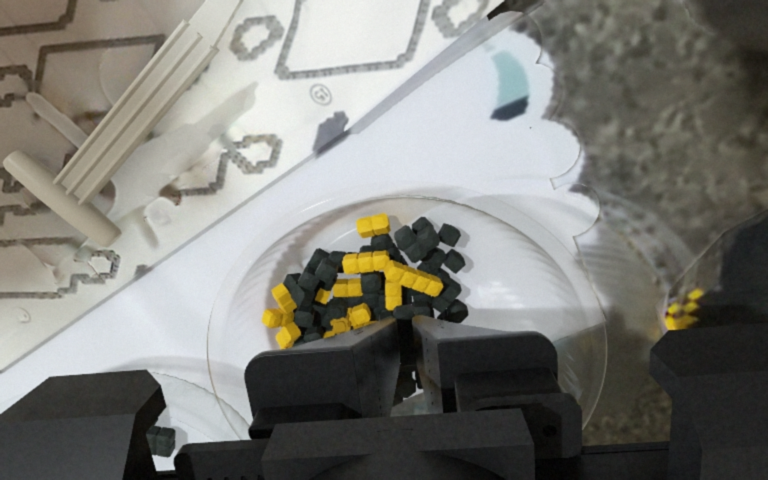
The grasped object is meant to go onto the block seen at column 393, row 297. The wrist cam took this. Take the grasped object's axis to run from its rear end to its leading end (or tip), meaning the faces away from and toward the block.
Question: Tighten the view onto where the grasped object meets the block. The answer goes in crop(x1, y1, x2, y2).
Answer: crop(350, 270, 470, 390)
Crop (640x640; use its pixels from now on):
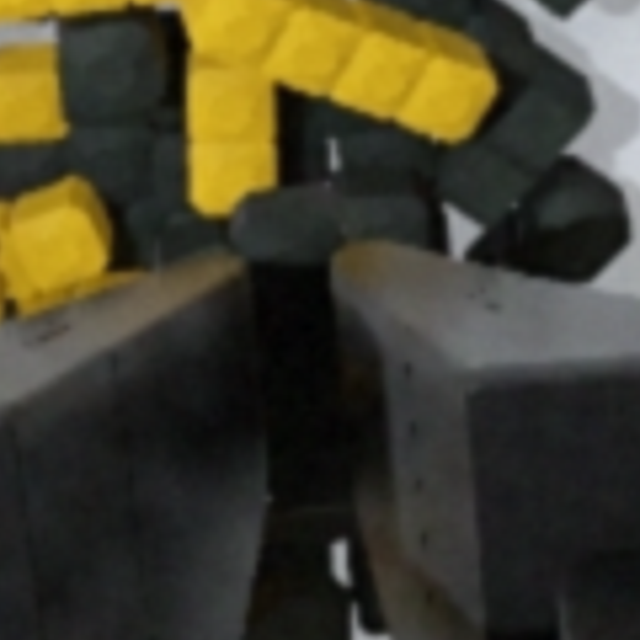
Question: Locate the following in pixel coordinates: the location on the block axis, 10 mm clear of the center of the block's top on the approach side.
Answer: (229, 205)
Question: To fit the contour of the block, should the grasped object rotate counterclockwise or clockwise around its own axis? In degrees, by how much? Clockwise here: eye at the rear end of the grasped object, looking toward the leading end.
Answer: Clockwise, 6 degrees
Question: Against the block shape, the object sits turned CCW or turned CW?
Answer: CCW
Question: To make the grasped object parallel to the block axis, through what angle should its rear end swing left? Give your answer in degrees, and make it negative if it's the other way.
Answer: -1
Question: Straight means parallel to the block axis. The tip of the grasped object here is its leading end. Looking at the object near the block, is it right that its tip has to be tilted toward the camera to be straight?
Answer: Yes
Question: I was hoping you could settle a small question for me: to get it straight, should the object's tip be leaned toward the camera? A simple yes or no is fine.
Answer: Yes
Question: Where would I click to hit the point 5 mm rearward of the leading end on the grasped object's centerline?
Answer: (302, 355)
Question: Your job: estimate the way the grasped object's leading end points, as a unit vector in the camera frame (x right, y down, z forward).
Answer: [0.05, -0.21, 0.98]
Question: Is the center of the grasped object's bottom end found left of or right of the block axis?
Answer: Right
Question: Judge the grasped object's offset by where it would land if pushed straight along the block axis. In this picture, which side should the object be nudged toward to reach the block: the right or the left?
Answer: It should be nudged toward the left.
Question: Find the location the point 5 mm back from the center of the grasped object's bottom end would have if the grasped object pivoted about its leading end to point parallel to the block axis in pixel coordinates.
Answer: (303, 365)
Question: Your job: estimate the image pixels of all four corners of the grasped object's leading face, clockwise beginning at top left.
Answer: (229, 191), (341, 180), (374, 462), (265, 472)
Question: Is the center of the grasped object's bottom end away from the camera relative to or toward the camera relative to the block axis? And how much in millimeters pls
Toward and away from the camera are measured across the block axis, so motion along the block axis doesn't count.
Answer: Toward, 0.5 mm
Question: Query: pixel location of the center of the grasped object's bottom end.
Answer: (303, 328)
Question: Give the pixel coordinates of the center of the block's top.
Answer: (231, 147)
